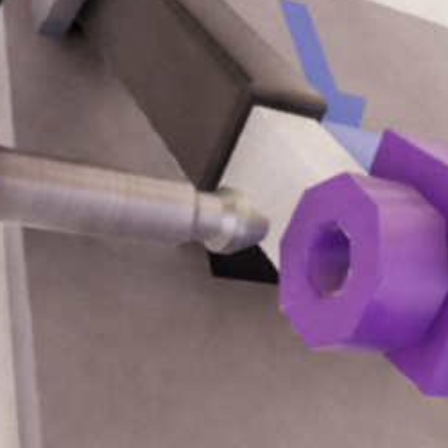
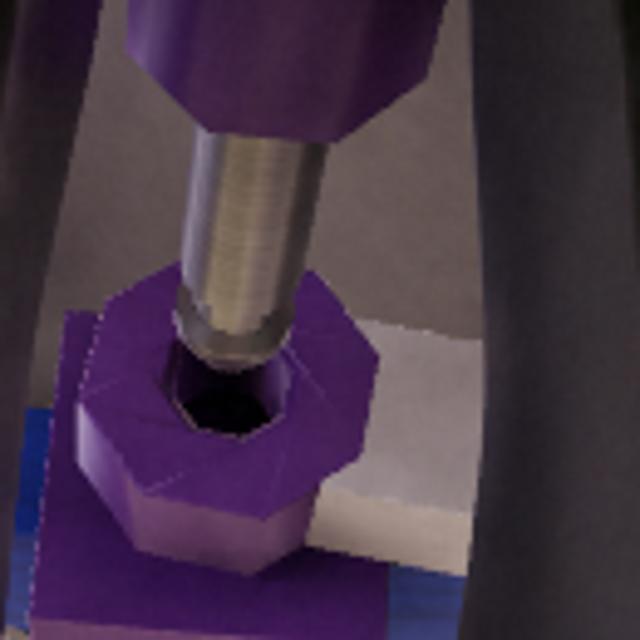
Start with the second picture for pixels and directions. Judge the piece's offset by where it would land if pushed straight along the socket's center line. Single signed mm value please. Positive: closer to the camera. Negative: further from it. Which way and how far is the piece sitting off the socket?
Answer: 4

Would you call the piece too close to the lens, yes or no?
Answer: Yes

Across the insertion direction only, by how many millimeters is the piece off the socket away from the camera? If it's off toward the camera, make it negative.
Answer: -4 mm
